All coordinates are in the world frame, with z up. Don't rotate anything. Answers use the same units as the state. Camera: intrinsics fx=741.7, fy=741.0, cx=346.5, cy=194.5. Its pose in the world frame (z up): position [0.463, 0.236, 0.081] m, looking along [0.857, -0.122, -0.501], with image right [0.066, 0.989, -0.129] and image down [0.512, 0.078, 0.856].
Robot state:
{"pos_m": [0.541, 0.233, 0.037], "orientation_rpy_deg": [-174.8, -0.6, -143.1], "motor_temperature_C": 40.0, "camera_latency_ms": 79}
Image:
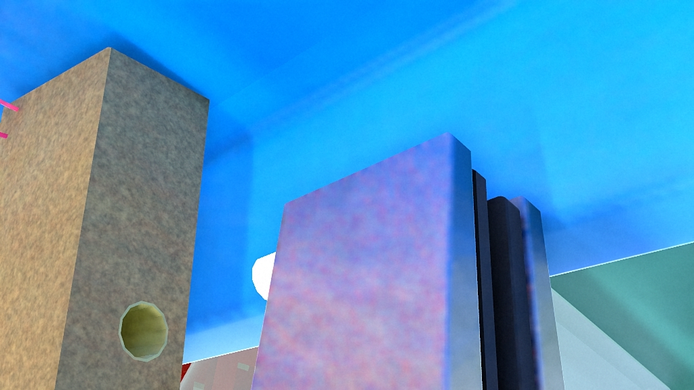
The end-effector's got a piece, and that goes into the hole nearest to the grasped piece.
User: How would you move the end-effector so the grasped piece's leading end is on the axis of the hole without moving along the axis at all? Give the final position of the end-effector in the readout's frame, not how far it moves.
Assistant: [0.540, 0.232, 0.042]
